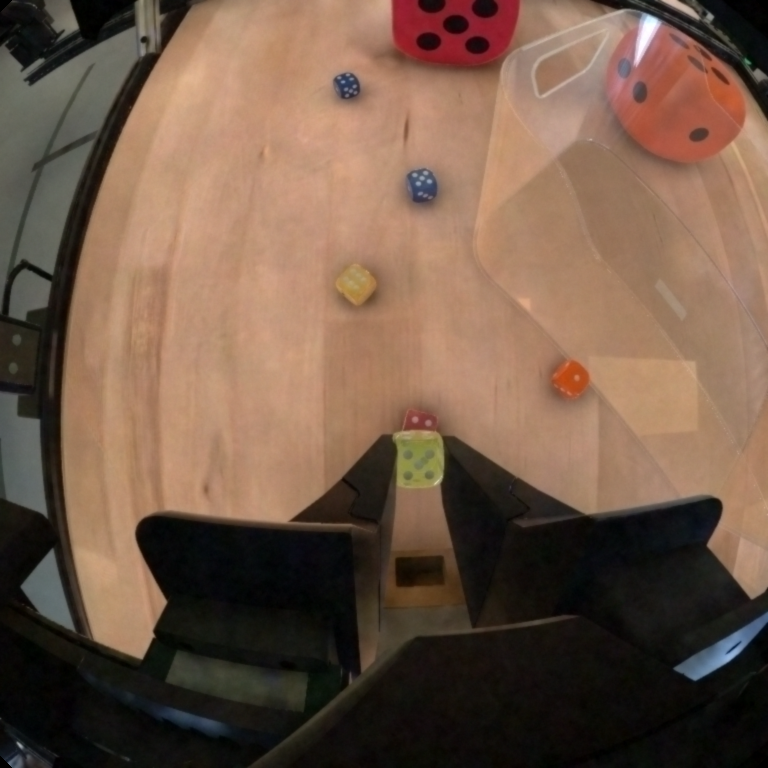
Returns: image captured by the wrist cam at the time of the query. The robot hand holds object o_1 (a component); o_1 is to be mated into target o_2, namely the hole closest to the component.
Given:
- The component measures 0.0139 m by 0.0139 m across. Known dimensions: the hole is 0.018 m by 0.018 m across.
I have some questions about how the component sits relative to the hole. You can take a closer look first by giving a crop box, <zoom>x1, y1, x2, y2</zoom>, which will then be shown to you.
<zoom>260, 400, 550, 690</zoom>
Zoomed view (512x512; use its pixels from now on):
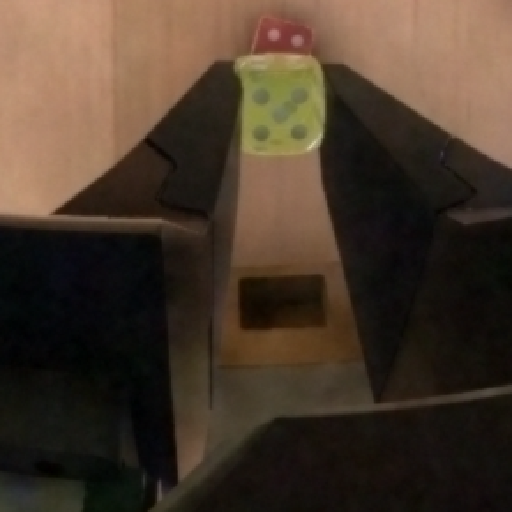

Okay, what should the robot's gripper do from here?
Tilt the component's rear end 3° nearer to the camera, pivoting on its leading end. Shift the component 6.0 mm further from the camera. Then push it straight in.

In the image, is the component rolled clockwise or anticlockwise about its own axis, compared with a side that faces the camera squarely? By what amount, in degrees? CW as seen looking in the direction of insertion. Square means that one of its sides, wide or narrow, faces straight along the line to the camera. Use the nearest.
Anticlockwise, 5°

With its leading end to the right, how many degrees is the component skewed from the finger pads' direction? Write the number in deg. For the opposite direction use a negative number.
2

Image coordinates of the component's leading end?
[276, 141]

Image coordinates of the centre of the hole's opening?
[284, 300]

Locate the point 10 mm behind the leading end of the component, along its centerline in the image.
[276, 84]

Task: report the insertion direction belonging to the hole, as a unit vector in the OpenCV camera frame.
[0.04, 0.99, 0.14]

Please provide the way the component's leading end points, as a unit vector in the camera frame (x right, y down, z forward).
[0.02, 1.00, 0.08]

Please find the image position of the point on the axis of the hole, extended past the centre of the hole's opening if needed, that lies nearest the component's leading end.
[284, 128]

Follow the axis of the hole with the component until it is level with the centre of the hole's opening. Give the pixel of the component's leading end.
[277, 319]

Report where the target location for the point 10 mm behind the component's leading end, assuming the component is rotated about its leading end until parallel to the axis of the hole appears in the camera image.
[276, 85]
